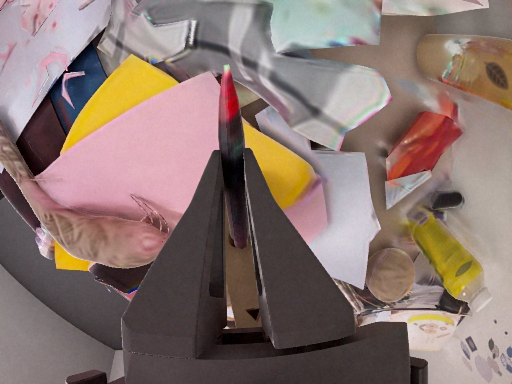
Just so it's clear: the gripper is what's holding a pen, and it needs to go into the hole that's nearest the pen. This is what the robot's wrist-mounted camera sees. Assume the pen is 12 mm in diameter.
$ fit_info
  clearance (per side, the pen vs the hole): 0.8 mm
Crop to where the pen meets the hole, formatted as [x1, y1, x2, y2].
[180, 200, 280, 300]
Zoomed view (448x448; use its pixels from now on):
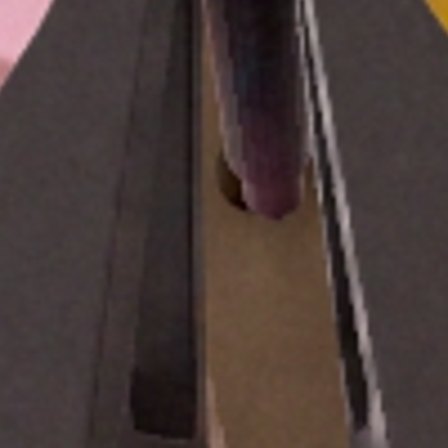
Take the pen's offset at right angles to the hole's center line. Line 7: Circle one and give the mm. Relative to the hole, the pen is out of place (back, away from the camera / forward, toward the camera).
Forward, toward the camera, 7.6 mm
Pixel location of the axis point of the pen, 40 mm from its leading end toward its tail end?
(258, 46)
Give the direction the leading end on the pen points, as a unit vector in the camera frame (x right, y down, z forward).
[0.01, 0.71, 0.70]
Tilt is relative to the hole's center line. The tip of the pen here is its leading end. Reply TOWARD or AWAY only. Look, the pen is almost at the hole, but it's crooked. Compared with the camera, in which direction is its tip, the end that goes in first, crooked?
TOWARD
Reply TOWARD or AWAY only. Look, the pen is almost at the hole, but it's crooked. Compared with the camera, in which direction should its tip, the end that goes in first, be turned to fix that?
AWAY
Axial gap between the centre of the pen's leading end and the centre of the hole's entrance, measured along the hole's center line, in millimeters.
0.2 mm
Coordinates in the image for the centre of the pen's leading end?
(276, 218)
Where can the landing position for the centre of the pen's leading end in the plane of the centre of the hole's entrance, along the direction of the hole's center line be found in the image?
(276, 218)
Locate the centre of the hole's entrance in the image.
(258, 171)
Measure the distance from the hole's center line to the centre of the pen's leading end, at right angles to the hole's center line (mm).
8.0 mm
